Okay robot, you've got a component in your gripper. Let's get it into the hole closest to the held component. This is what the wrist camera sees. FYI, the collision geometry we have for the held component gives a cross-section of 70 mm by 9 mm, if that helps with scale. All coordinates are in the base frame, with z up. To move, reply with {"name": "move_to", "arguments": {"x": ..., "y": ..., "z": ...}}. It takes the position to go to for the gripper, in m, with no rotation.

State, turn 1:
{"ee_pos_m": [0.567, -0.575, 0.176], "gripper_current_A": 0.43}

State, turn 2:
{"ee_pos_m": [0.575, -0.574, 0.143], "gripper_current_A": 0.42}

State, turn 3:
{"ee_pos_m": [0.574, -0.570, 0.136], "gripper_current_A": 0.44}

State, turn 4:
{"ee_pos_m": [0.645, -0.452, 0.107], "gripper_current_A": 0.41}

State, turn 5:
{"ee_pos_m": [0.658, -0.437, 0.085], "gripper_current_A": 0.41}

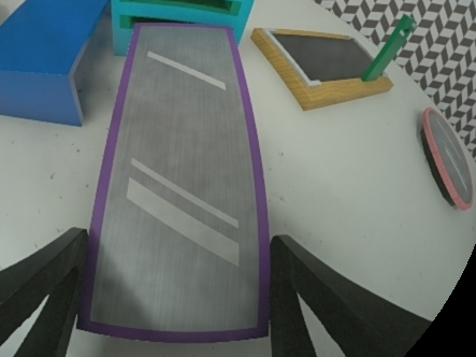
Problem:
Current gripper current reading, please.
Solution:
0.41 A
